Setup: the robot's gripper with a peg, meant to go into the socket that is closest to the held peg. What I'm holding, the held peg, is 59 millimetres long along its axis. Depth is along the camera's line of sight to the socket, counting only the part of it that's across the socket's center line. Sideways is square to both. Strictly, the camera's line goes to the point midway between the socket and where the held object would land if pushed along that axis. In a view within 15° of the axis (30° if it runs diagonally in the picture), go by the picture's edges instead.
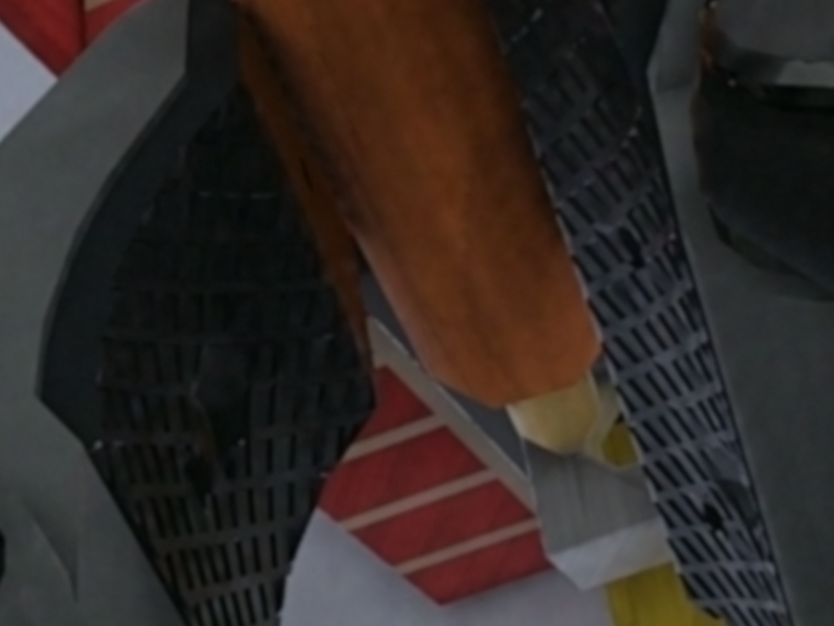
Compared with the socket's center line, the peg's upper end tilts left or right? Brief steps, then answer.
Leading end at [568, 436]
30 mm back along its center line: [462, 187]
If it were straight, that would be at [391, 232]
The difference has a component of 83.1 px right
At about 16.82 px/mm, that's 83.1 / 16.82 = 4.9 mm
Its upper end leans asin(4.9 / 30) = 9° that way, so its leading end points left
Answer: Right
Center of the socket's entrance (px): [623, 412]
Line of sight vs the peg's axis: 32 degrees
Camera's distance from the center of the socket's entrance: 12.7 cm
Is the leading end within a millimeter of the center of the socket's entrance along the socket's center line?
Yes
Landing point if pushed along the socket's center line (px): [571, 439]
